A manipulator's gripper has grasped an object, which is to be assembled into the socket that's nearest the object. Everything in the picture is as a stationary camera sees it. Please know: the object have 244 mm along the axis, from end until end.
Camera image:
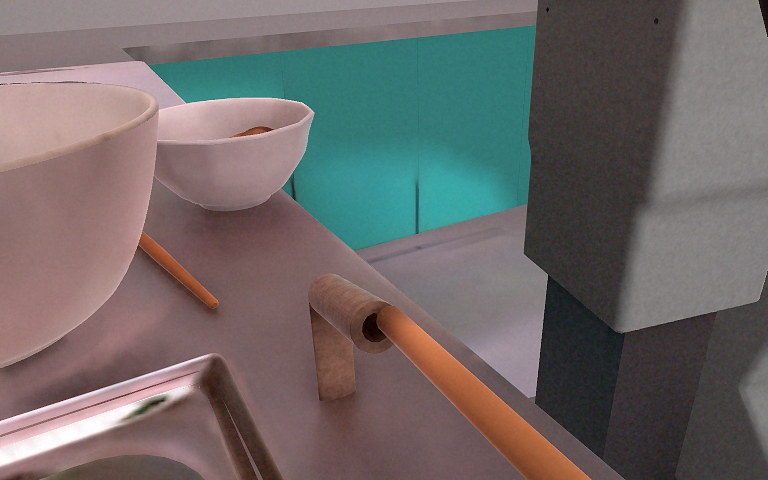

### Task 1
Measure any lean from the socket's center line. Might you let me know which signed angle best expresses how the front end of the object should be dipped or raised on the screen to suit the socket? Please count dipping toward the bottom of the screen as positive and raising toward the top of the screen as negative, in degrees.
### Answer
+10°
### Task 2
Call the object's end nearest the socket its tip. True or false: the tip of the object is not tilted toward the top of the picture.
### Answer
False
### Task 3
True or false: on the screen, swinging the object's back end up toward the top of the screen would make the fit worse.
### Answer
False
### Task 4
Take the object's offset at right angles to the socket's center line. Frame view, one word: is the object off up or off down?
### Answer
up
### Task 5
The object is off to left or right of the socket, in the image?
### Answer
Right
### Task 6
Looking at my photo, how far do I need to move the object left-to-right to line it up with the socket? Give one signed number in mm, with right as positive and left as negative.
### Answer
-2.5 mm
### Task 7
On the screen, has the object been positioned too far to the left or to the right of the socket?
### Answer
It has been positioned too far to the right.
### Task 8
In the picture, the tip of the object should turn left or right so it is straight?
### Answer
right
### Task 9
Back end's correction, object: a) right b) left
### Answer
b
